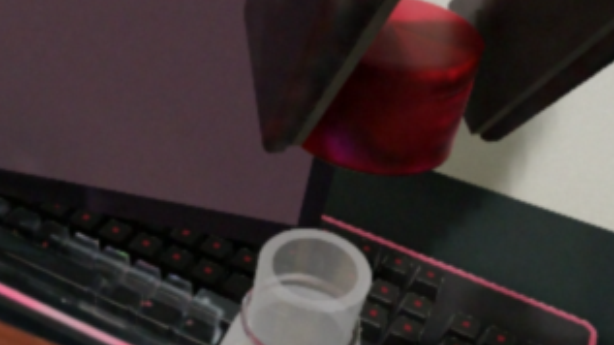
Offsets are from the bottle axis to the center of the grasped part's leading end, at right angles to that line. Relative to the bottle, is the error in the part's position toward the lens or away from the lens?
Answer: Away from the lens

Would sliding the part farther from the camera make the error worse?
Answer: Yes

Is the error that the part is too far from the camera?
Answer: Yes

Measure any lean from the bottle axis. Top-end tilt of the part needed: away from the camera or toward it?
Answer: The top end needs tilting 3° toward the camera.

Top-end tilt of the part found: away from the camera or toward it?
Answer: The top end is tilted 3° away from the camera.

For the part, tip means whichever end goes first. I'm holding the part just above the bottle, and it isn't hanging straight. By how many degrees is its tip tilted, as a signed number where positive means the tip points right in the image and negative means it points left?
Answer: 4°

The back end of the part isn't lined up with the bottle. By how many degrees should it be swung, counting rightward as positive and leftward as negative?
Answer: +4°

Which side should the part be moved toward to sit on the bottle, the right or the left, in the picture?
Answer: left
